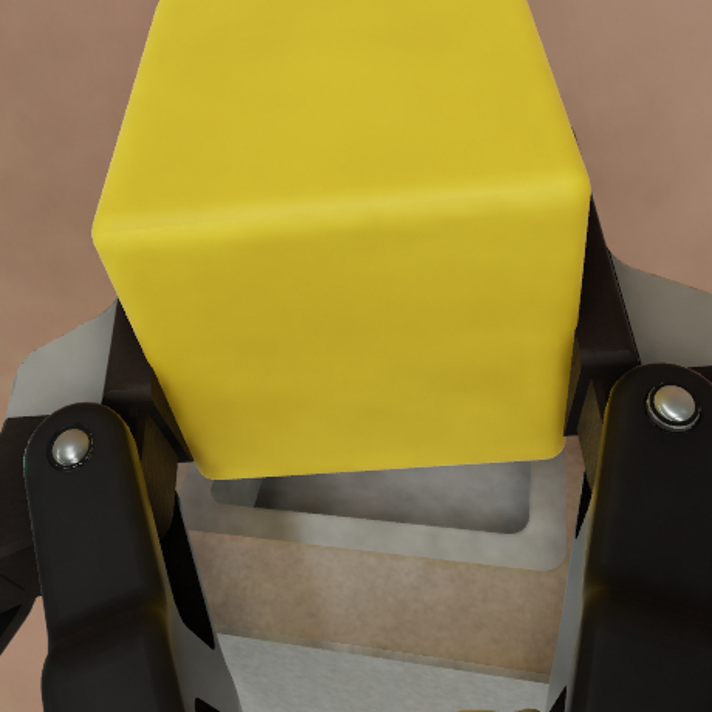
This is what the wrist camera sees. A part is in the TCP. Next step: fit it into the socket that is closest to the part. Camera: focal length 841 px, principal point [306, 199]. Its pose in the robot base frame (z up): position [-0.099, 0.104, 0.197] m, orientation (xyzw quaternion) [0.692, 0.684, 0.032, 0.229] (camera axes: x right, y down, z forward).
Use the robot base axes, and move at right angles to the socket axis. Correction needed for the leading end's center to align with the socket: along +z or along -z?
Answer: -z
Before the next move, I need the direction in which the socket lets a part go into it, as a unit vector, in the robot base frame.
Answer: [0.97, 0.05, -0.24]
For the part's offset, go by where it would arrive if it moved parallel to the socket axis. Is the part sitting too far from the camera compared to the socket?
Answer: No
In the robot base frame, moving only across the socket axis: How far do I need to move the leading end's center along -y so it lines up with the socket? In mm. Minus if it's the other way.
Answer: +2.4
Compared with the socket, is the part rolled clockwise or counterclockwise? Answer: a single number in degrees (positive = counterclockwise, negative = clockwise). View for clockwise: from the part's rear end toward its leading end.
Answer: +11
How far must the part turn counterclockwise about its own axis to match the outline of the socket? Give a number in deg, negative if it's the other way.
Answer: -11
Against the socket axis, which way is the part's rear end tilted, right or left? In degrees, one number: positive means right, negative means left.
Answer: +1
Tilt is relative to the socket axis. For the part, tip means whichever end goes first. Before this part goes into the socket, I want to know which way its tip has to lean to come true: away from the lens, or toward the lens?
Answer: Toward the lens
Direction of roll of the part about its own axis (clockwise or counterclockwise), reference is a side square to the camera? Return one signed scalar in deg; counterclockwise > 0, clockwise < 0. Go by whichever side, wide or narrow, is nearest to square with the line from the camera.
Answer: -5
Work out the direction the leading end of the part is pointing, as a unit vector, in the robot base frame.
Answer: [0.93, -0.01, -0.37]
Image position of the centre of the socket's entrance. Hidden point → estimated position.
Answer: [384, 393]
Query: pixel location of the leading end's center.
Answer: [371, 331]
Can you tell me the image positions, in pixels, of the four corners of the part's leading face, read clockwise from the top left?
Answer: [231, 235], [506, 208], [565, 464], [201, 486]
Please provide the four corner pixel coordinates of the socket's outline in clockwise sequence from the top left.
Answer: [284, 294], [535, 300], [528, 536], [205, 502]
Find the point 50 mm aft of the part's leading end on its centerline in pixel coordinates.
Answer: [329, 67]
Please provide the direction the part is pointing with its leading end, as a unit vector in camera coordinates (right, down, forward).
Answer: [0.15, 0.73, 0.67]
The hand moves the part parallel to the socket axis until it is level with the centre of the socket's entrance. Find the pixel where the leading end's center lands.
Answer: [389, 431]
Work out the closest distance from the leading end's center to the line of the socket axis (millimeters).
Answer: 8.8 mm
